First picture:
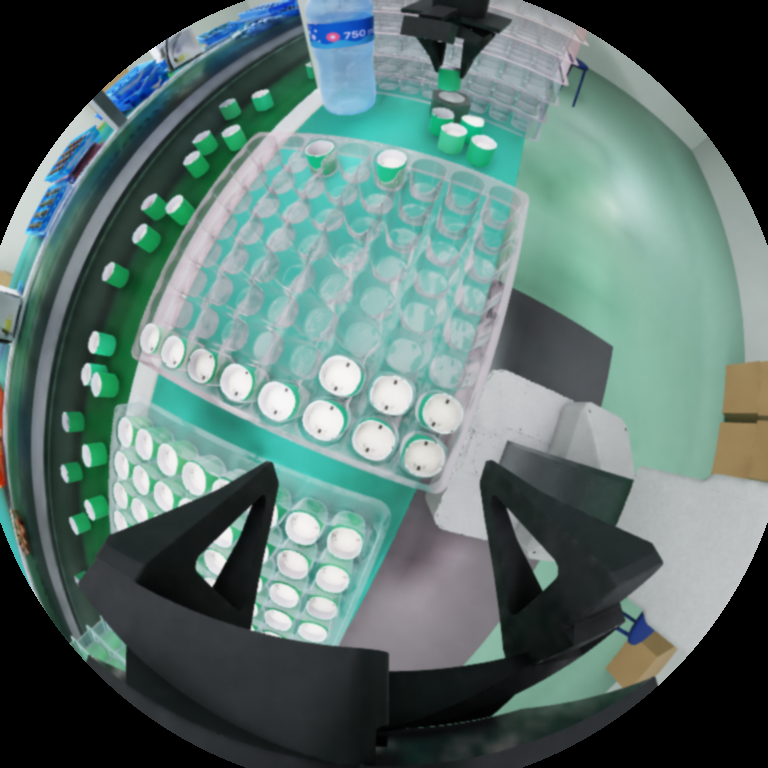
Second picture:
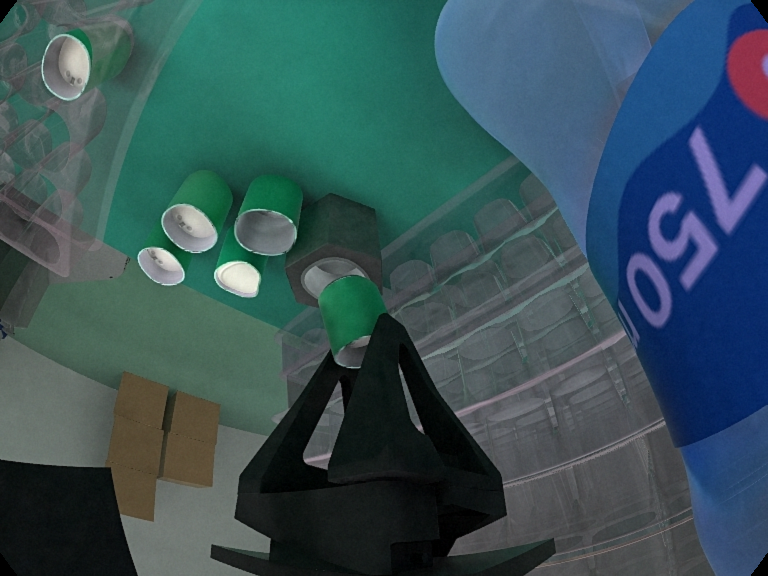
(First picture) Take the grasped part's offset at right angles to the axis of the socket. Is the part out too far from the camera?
Yes
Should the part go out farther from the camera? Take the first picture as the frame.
No
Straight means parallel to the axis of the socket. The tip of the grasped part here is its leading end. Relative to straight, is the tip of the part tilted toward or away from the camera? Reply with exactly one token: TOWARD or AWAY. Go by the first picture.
TOWARD
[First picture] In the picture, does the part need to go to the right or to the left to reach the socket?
It needs to go to the right.
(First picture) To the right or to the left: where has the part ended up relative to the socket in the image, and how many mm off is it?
To the left, 5.5 mm
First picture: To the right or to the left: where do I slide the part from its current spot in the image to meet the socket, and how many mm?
To the right, 5.5 mm
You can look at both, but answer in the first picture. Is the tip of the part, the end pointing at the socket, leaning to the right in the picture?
Yes
